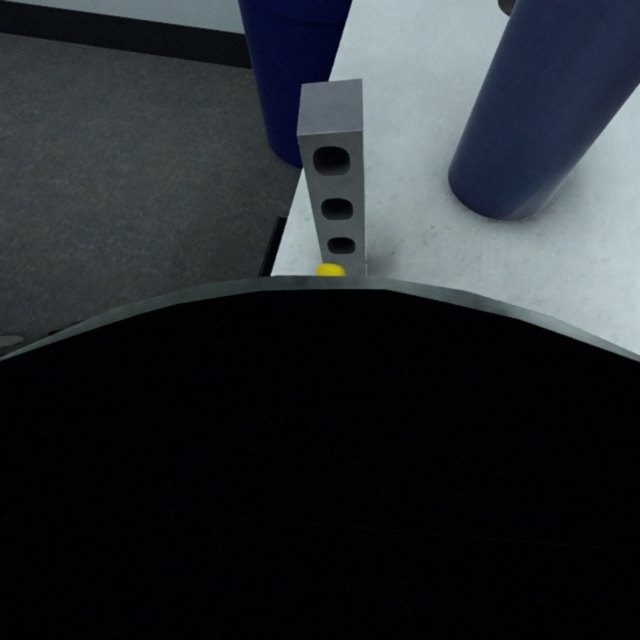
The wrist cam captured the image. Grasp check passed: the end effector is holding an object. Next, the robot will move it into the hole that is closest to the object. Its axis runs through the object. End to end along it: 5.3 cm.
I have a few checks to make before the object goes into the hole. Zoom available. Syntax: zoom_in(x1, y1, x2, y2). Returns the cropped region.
zoom_in(270, 170, 400, 300)
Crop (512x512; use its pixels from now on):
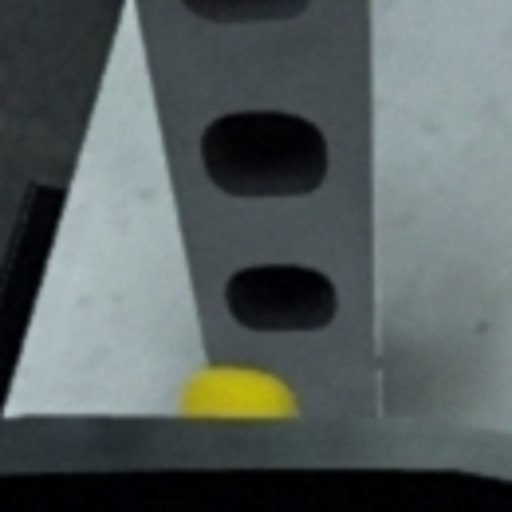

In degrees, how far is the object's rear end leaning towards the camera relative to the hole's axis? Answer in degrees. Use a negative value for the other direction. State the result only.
-4

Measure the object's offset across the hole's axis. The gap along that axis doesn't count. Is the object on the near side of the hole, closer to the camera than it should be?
No

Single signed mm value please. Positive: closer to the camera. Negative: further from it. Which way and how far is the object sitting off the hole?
-3

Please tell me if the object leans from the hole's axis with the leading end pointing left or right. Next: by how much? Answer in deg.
3 degrees right

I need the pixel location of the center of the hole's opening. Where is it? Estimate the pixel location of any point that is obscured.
(264, 157)

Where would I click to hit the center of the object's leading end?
(243, 387)

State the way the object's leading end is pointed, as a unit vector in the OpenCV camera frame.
[0.10, -0.92, 0.38]

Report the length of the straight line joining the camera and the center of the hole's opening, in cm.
18.3 cm

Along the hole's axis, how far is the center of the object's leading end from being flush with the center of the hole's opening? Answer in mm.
30 mm

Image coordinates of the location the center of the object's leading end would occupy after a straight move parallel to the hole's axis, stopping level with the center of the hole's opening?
(250, 176)

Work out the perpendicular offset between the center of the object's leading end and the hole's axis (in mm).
4
